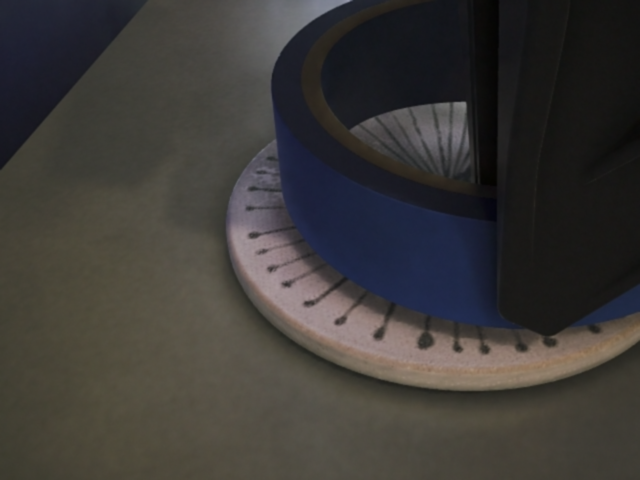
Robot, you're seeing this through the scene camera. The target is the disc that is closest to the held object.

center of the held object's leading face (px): (490, 167)
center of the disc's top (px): (447, 198)
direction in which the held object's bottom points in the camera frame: [0.05, 0.76, 0.65]
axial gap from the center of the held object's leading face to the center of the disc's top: 8.0 mm
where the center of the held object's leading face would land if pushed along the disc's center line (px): (487, 196)
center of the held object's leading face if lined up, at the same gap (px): (450, 170)
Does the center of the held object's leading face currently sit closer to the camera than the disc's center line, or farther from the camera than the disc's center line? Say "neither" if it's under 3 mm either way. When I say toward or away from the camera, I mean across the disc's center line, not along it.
neither
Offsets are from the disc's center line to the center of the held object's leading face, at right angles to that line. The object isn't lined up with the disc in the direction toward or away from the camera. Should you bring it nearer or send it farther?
Nearer
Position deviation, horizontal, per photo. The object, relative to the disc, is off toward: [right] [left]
Right
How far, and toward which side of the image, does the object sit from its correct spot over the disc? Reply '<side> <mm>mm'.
right 9.0mm
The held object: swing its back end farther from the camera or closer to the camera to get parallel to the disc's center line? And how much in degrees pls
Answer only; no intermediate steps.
farther, 0.8°
